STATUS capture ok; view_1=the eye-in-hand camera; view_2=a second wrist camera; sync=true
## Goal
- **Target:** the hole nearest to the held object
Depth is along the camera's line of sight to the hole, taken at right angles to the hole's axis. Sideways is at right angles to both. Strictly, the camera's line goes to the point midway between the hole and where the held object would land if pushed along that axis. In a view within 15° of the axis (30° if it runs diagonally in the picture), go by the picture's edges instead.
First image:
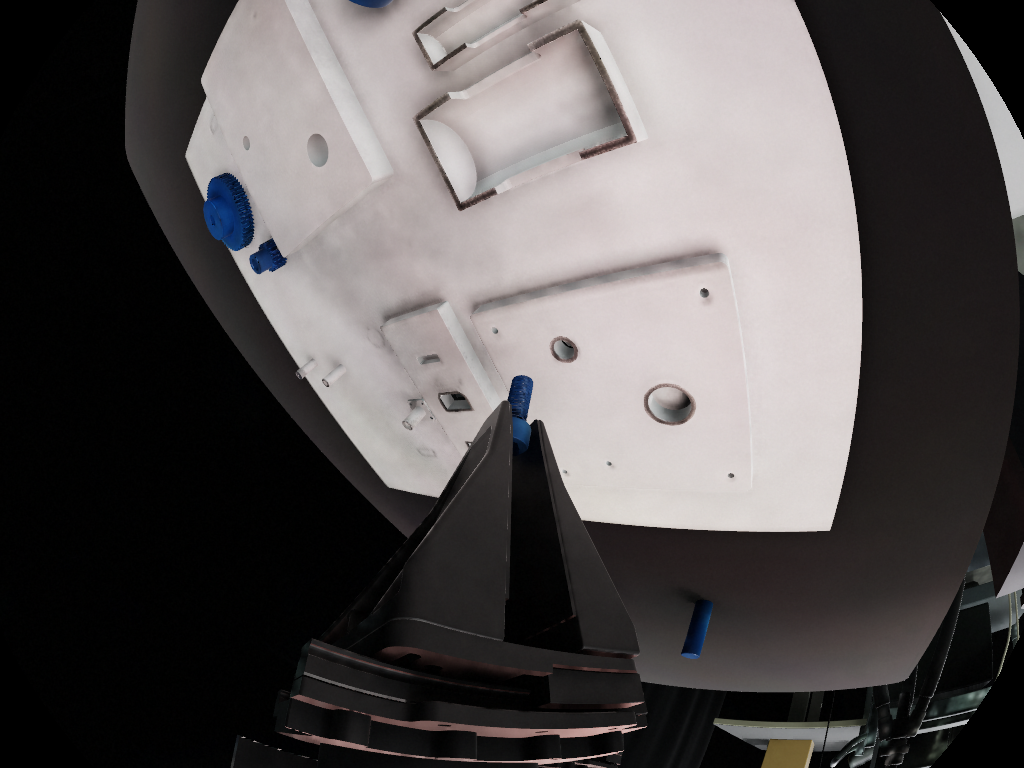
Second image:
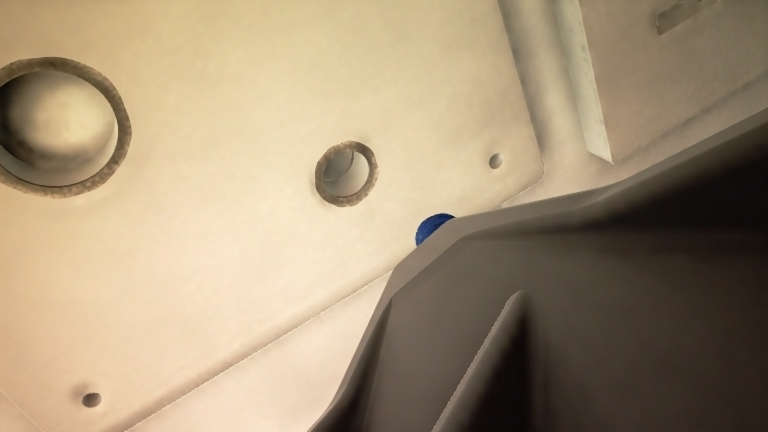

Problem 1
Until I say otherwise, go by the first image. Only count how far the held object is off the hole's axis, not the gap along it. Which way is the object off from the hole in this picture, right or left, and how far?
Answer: Left, 5.7 mm
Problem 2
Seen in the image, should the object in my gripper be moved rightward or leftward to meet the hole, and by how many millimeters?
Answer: Rightward, 5.7 mm
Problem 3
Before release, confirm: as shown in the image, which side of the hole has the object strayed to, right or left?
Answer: Left
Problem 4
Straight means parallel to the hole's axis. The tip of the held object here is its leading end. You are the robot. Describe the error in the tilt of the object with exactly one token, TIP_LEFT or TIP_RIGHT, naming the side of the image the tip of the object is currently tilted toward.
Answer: TIP_LEFT
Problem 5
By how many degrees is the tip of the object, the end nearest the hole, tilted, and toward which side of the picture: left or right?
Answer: 18° to the left
